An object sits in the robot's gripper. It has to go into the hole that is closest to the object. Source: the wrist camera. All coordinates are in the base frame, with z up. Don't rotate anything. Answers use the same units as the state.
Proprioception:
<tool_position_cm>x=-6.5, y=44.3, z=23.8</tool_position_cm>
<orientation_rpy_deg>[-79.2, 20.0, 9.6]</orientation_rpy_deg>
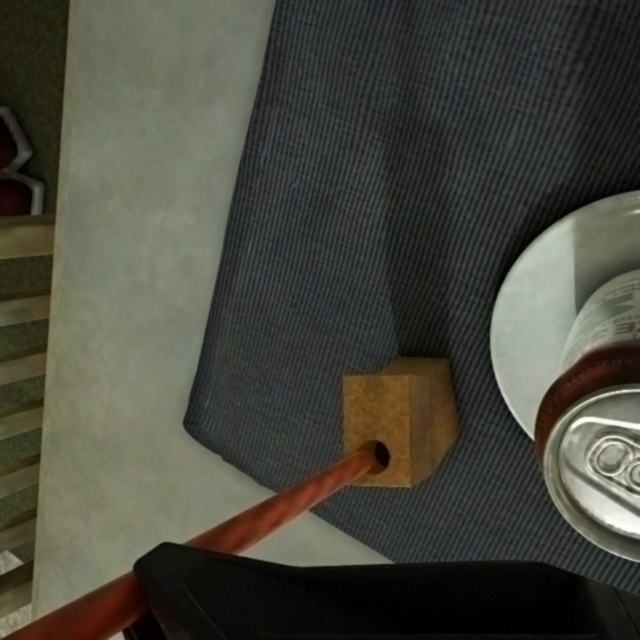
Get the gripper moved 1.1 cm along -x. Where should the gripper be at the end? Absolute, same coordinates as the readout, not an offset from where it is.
x=-7.6, y=44.3, z=23.8
